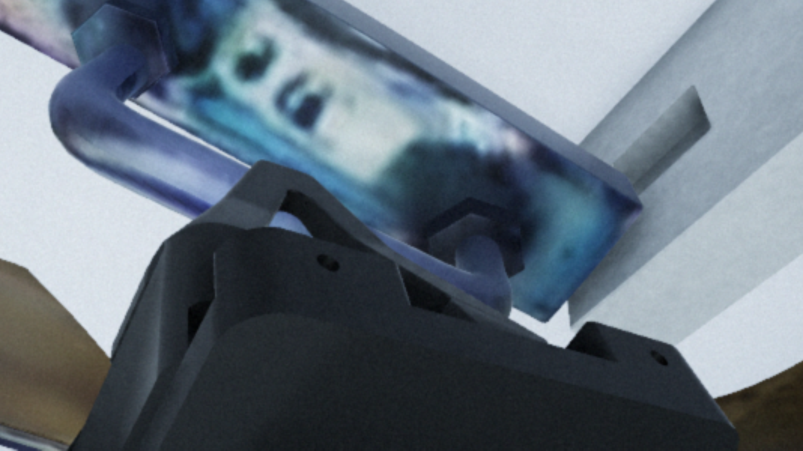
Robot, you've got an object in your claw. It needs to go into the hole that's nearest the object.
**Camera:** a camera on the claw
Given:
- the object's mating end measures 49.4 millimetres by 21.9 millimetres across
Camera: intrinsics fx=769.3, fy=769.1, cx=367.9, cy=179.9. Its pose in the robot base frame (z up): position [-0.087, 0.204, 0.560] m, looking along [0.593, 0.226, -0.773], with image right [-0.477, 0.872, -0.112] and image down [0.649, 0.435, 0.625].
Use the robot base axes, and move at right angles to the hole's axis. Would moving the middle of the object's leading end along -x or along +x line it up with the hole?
-x

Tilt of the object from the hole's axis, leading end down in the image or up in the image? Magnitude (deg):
1.4 deg down

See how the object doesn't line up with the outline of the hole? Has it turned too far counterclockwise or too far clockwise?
counterclockwise

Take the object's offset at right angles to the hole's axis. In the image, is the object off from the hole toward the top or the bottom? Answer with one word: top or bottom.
bottom

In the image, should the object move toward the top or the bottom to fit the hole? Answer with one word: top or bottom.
top

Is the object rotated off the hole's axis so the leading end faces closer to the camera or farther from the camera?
closer

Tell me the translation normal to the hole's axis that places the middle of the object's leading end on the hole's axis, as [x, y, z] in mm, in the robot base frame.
[-25.6, 0.0, -20.3]

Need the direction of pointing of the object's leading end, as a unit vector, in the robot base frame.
[-0.03, 1.00, 0.09]
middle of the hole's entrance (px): (642, 162)
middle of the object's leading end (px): (589, 251)
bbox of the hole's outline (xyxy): [585, 82, 711, 237]
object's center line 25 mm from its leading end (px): (522, 214)
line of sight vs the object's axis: 65.6 deg
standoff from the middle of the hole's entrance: 0.28 cm
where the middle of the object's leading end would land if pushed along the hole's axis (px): (596, 255)
